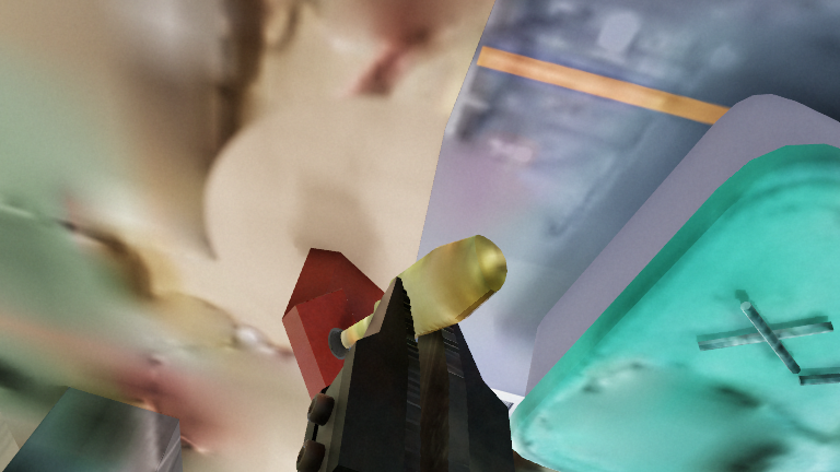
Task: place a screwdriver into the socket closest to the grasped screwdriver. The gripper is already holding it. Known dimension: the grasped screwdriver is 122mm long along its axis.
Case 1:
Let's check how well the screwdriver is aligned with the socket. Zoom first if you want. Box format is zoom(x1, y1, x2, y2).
zoom(300, 280, 410, 390)
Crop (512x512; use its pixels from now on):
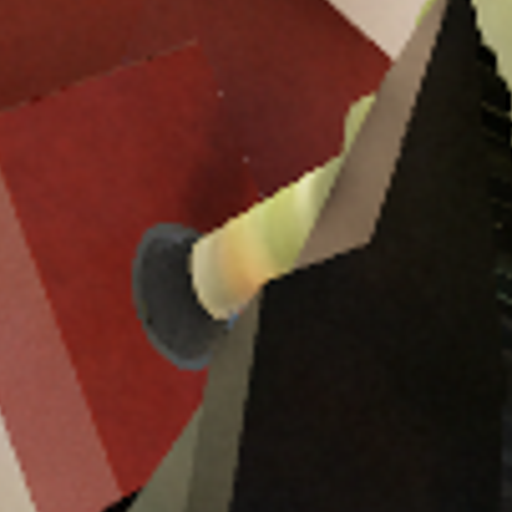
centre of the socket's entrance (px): [185, 294]
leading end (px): [213, 279]
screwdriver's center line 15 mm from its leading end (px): [258, 257]
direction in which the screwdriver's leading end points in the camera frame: [-0.34, 0.27, 0.90]
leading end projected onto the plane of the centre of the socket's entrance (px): [208, 281]
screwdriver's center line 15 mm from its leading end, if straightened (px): [256, 261]
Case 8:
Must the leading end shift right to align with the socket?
no
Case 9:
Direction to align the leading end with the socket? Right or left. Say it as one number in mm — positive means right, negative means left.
-1.9
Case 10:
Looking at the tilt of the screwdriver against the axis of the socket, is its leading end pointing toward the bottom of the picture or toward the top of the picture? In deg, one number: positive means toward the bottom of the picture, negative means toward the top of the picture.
1
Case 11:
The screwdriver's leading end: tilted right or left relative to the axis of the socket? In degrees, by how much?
1° left
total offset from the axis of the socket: 2.2 mm
